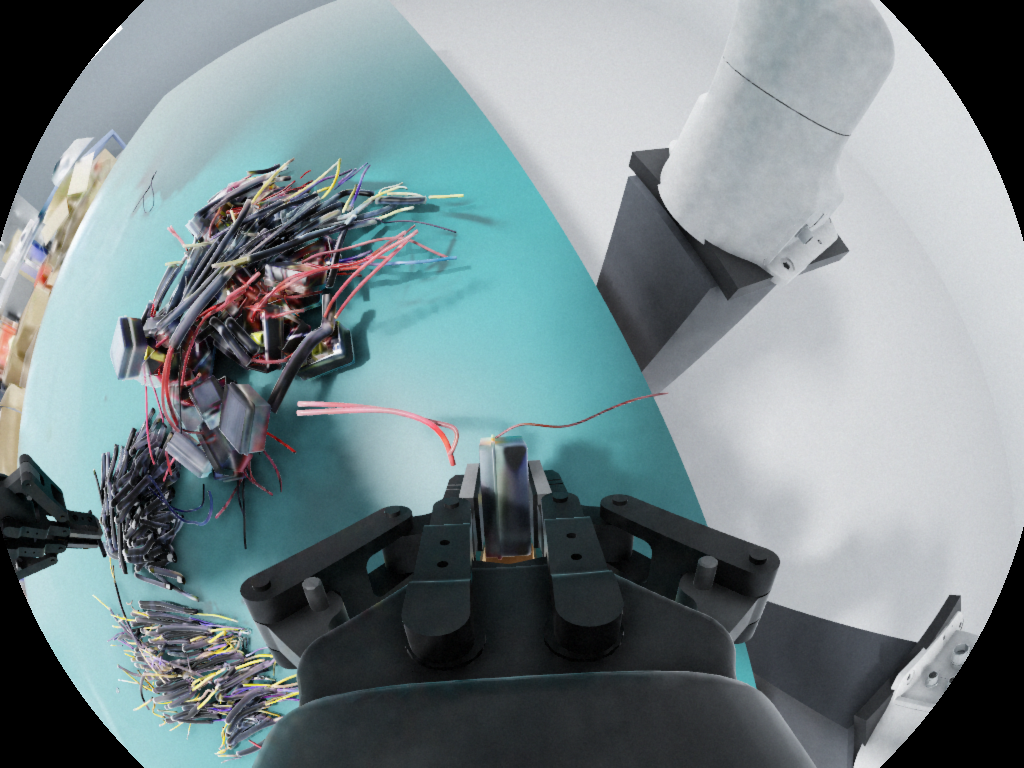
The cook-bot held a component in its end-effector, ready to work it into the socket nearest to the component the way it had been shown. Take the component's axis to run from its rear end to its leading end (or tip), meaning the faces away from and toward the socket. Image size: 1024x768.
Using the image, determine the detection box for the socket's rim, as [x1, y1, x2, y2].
[478, 543, 536, 581]
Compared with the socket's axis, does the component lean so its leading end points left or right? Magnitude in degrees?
0 deg
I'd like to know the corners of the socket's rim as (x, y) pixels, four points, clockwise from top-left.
(484, 545), (532, 543), (536, 579), (478, 581)
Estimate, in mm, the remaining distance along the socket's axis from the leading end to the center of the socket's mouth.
3.7 mm
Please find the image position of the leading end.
(507, 547)
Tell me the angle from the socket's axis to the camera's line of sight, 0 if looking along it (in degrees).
60
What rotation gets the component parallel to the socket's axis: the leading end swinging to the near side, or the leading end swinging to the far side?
far side
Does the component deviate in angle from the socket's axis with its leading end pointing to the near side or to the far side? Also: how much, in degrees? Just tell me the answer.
2 deg to the near side
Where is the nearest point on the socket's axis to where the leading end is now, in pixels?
(507, 553)
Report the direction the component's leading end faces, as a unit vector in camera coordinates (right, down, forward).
[0.05, 1.00, 0.00]
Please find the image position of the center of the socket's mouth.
(508, 561)
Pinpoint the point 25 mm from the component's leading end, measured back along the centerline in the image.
(504, 492)
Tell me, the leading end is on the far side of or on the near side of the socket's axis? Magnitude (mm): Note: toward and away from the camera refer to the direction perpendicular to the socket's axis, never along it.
5.4 mm to the far side
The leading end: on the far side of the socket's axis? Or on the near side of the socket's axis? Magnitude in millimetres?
5.4 mm to the far side
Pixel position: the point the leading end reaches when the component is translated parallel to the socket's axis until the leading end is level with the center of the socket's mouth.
(507, 555)
